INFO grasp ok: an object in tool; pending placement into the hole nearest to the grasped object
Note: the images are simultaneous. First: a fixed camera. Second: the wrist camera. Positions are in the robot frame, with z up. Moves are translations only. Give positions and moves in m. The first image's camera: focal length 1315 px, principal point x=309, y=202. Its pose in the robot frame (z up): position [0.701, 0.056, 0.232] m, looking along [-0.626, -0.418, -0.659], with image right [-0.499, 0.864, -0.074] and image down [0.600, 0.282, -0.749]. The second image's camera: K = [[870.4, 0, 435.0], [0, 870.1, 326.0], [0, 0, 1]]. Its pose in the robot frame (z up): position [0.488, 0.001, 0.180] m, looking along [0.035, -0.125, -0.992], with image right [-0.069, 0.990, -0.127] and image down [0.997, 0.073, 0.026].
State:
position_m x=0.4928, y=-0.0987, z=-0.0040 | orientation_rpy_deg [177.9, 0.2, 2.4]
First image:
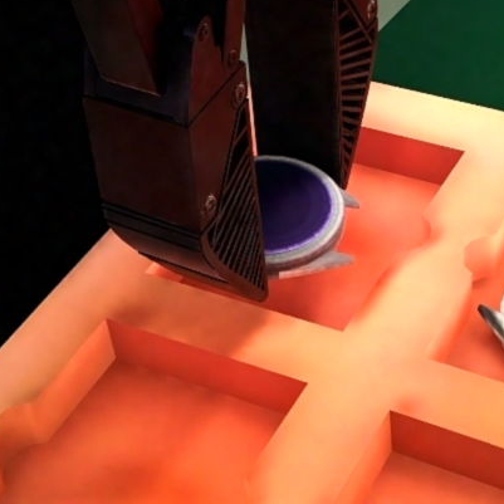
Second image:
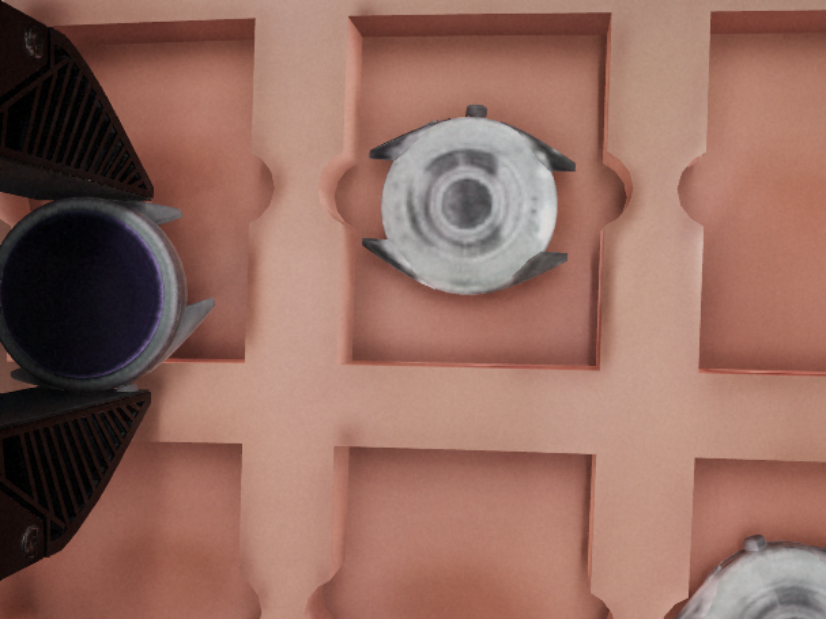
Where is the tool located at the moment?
x=0.4928, y=-0.0987, z=-0.0040
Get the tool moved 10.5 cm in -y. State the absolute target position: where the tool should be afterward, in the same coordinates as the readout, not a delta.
x=0.4928, y=-0.2037, z=-0.0040
